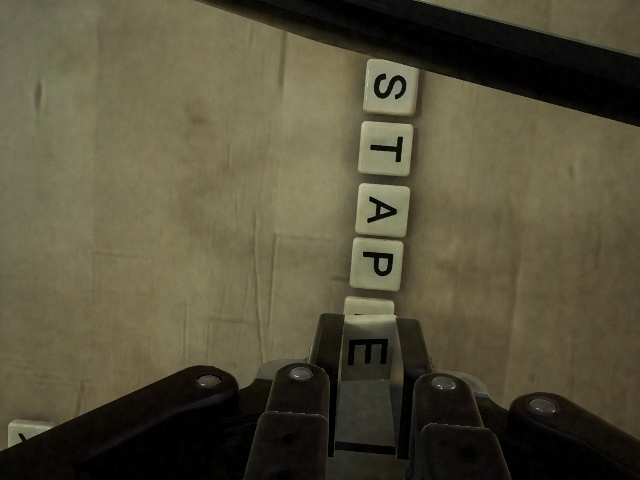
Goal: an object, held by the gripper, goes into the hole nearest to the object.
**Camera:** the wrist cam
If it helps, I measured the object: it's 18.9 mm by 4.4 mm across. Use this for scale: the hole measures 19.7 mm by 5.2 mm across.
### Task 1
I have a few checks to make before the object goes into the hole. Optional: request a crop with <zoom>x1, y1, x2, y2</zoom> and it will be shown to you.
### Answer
<zoom>250, 240, 490, 480</zoom>
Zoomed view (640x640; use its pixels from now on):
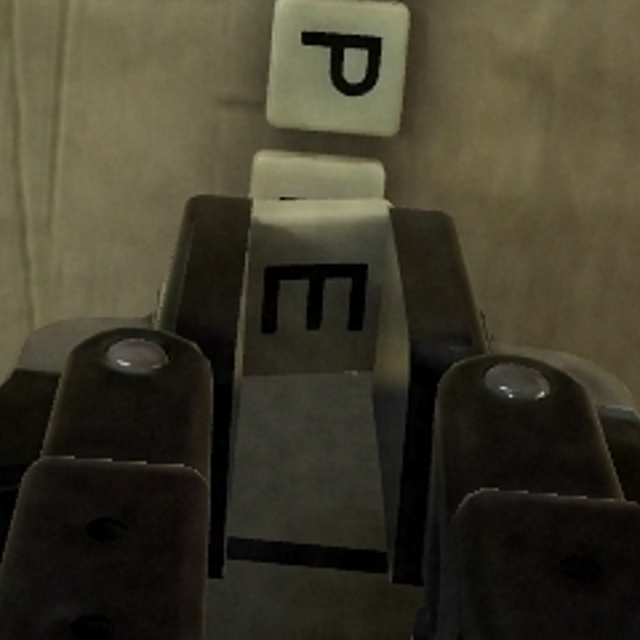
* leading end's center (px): x=301, y=367
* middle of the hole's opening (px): x=309, y=555
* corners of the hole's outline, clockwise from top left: x=221, y=535, x=396, y=552, x=401, y=575, x=220, y=558
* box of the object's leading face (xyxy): [214, 354, 387, 380]
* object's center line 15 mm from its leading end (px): x=310, y=241
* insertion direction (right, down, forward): [-0.08, 0.99, 0.13]
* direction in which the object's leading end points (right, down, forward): [-0.05, 0.96, 0.29]
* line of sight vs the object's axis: 60°
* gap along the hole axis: 21.4 mm
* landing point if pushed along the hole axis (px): x=284, y=552
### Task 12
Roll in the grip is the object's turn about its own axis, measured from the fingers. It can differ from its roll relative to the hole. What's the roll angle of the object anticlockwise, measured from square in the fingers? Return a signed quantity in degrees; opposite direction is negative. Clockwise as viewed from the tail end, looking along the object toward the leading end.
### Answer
+13
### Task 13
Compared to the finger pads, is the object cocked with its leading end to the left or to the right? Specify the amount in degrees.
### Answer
0°
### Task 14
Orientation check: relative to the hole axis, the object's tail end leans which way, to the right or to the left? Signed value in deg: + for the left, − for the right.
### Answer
0
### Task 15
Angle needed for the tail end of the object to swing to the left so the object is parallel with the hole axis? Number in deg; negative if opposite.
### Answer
0
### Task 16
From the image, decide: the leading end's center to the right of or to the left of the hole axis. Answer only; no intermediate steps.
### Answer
left
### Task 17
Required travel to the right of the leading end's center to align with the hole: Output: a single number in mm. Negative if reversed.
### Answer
+2.8
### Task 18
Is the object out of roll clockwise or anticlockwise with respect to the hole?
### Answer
anticlockwise
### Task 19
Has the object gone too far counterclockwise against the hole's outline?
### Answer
Yes
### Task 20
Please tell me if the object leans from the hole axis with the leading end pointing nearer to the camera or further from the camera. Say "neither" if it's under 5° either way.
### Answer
further
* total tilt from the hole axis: 9°
